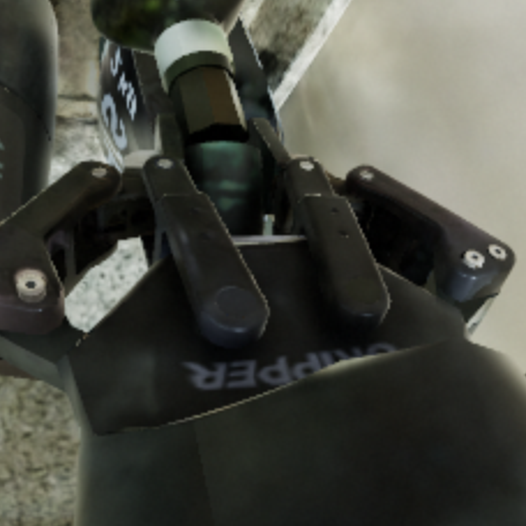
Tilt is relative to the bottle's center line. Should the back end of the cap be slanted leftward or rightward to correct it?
It should be slanted rightward.
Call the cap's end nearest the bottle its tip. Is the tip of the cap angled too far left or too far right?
Too far right
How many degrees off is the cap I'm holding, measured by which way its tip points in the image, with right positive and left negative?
11.7°
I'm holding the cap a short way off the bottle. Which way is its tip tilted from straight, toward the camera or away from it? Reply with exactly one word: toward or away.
toward
